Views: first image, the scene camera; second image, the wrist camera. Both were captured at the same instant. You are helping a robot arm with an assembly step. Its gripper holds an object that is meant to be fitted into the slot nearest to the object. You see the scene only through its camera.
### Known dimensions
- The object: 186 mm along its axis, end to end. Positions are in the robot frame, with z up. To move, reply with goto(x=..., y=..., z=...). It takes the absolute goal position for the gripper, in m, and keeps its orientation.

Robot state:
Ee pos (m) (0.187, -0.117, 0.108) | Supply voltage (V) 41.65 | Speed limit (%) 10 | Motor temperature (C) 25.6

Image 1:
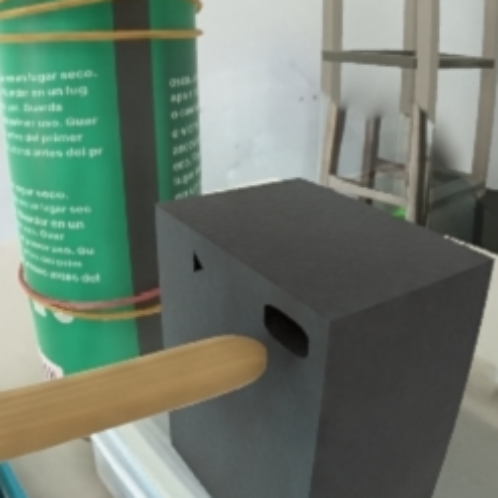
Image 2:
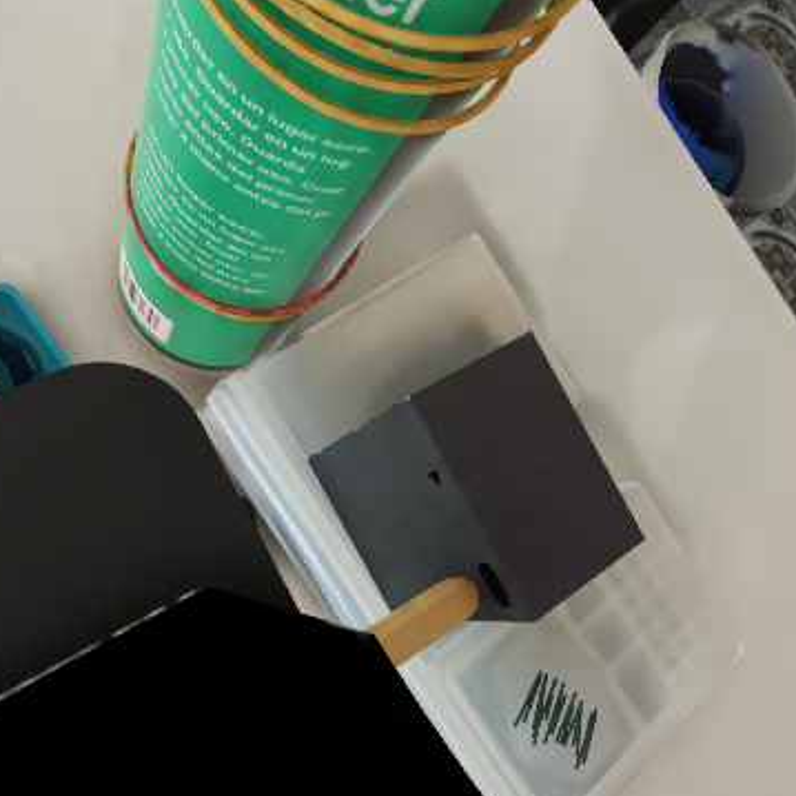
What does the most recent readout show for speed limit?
10%
